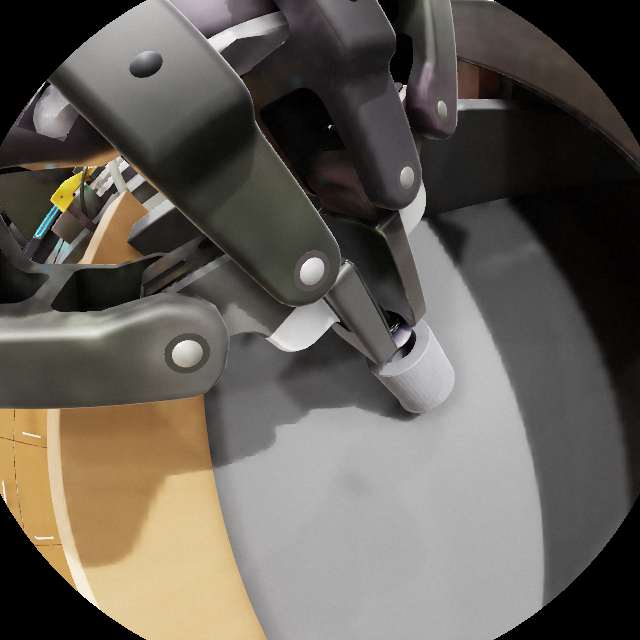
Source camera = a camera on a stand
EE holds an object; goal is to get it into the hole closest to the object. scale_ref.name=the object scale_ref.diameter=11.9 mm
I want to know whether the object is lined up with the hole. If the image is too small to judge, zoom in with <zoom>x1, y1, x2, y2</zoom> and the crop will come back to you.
<zoom>350, 280, 450, 380</zoom>
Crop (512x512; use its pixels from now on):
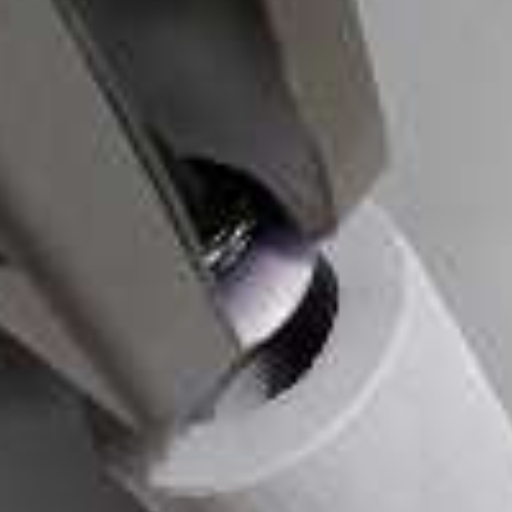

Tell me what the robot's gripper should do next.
Swing the object's back end 4° to the right and 4° toward the viewer, pivoting on its leading end. Move the object 2 mm to the left and 1 mm away from the viewer. Then slide it straight in.
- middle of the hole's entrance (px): [236, 327]
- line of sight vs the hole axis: 49°
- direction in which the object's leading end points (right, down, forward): [0.69, 0.64, 0.35]
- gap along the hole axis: 2 mm
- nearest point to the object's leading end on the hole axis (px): [218, 304]
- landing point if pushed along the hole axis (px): [262, 319]
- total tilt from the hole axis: 5°
